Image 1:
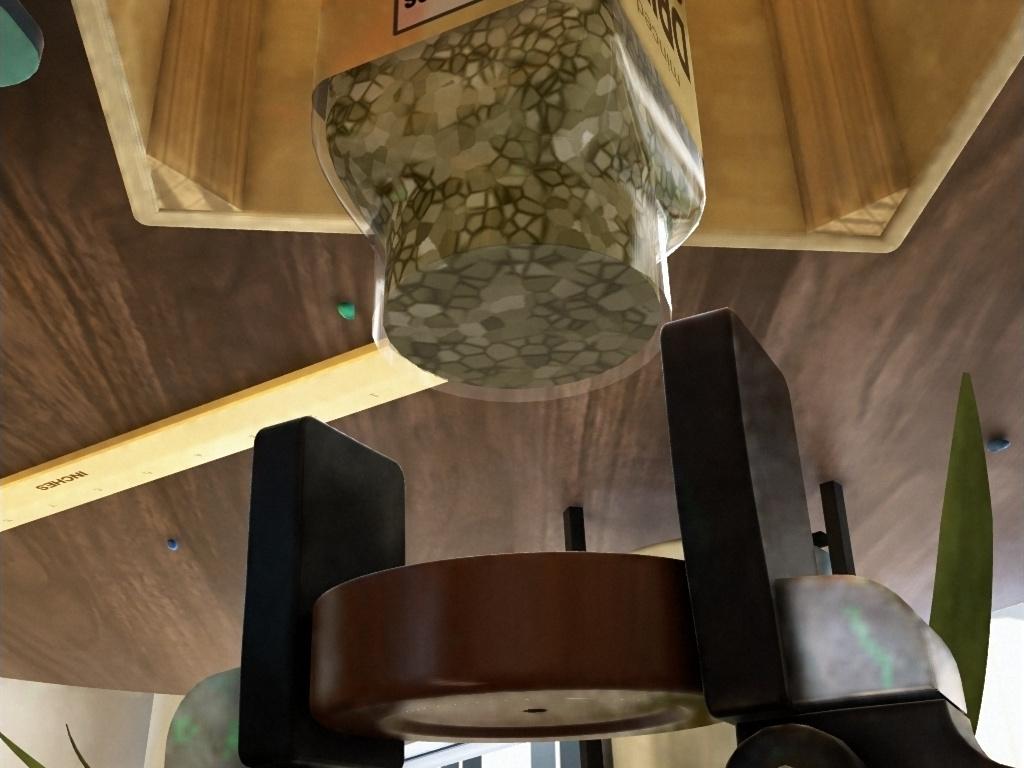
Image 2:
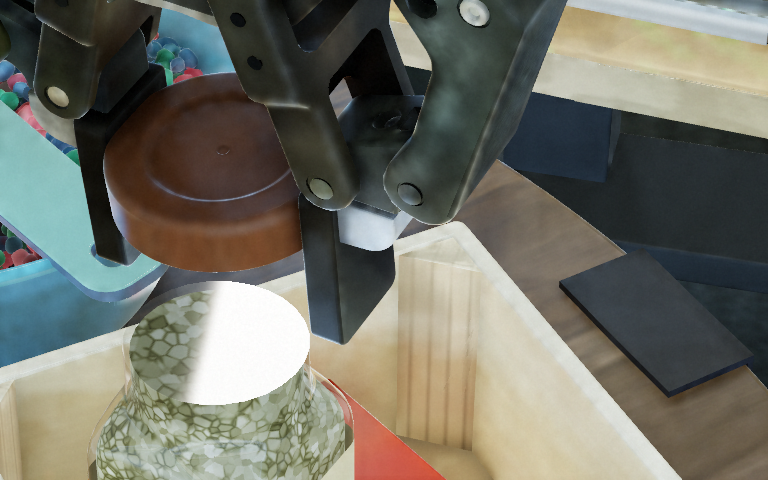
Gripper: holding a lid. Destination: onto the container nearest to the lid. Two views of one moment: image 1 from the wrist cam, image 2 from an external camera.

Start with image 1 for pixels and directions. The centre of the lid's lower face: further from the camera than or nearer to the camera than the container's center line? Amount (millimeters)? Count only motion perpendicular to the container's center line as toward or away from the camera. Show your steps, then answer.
Image 1: leading end at (531, 604), container at (521, 332)
Image 2: leading end at (229, 192), container at (216, 340)
Let g be the gap along the axis, d the offset away from image 1's camera, and s the offset to the right in image 1
s ≈ 0.2 mm
In image 1 it looks 28.3 mm out along the axis: 0.85 g + 0.52 d = 28.3
In image 2 it looks 3.6 mm across the axis (right is positive): -0.86 d + 0.51 s = 3.6
Solving: g = 35.8 mm, d = -4.1 mm
Final answer: Nearer, 4.1 mm
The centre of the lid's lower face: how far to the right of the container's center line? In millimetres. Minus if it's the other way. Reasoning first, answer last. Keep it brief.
Leading end at (531, 604), container at (521, 332)
Gap along the axis ≈ 35.7 mm
Pushed straight on, it lands at (522, 314)
Its miss has a component of 1.5 px to the right
Scale that way ≈ 8.3 px/mm
Offset = 1.5 / 8.3 = 0.2 mm
Final answer: 0.2
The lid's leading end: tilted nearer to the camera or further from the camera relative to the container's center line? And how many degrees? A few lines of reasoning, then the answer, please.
Leading end at (531, 604)
10 mm back along its center line: (535, 703)
If it were straight, that would be at (535, 701)
The difference has a component of 2.6 px further from the camera
At about 2.48 px/mm, that's 2.6 / 2.48 = 1.0 mm
Its rear end leans asin(1.0 / 10) = 6° that way, so its leading end points nearer to the camera
Final answer: Nearer, 6 deg
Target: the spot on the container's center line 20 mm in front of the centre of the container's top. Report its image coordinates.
(526, 482)
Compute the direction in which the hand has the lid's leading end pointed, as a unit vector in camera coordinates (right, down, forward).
[-0.02, -0.92, 0.39]
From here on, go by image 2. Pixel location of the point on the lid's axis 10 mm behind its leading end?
(223, 152)
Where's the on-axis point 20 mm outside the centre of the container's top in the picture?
(213, 262)
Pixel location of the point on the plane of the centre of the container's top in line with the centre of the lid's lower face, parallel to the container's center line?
(233, 333)
